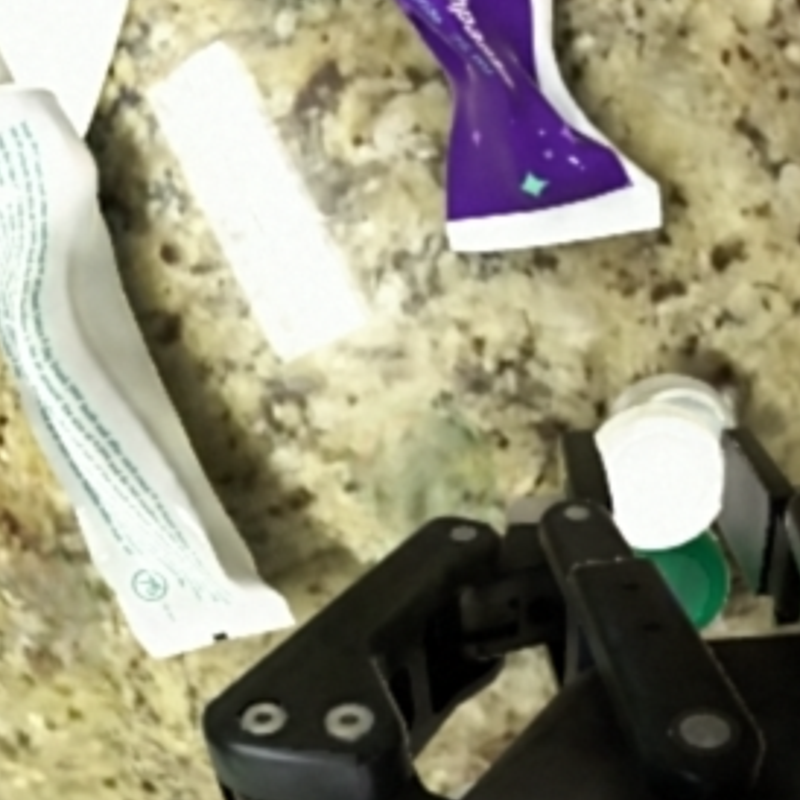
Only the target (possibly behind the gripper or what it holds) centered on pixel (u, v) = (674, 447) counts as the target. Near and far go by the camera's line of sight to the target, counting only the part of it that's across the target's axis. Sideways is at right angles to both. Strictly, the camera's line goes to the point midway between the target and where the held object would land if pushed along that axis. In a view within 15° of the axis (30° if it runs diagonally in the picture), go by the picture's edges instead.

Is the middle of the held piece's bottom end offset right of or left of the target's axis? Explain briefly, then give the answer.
Leading end at (652, 471), target at (674, 447)
Gap along the axis ≈ 7.8 mm
Pushed straight on, it lands at (648, 460)
Its miss has a component of 29.1 px left
Scale that way ≈ 4.28 px/mm
Offset = 29.1 / 4.28 = 6.8 mm
So: Left
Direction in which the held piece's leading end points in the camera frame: [0.02, -0.31, 0.95]
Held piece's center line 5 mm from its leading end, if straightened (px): (656, 479)
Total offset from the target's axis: 6.8 mm
